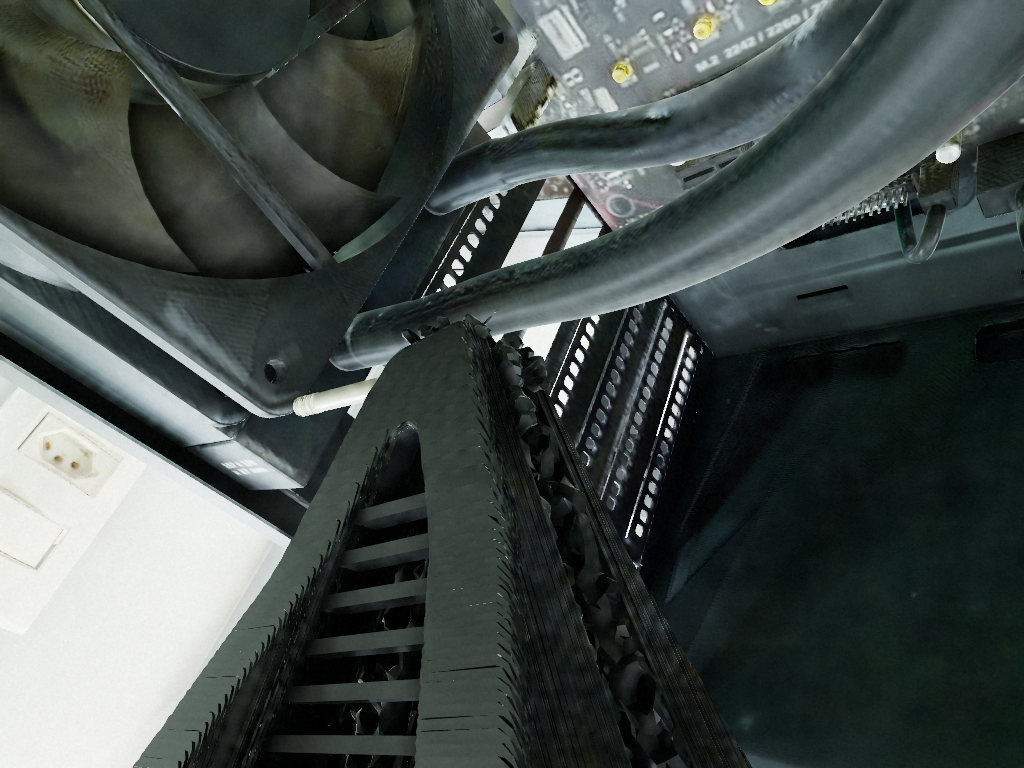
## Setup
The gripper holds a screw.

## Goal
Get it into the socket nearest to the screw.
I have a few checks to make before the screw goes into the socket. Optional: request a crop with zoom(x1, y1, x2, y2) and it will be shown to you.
zoom(210, 340, 360, 490)
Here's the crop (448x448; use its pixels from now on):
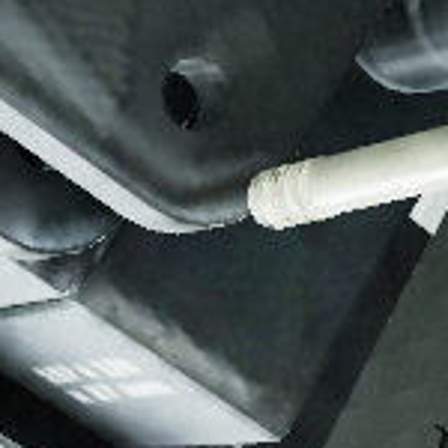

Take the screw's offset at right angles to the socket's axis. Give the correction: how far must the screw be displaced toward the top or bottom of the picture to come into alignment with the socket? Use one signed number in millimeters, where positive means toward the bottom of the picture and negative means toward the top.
-7.0 mm

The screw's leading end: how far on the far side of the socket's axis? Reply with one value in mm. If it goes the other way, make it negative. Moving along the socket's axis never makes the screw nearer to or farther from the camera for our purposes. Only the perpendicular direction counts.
1.7

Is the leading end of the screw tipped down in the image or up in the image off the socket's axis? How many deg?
0 degrees
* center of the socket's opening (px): (197, 94)
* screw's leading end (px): (270, 200)
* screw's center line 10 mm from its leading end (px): (362, 177)
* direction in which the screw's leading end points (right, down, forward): [-0.71, 0.15, 0.69]
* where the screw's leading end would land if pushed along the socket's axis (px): (258, 203)
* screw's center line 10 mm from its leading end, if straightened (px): (360, 179)
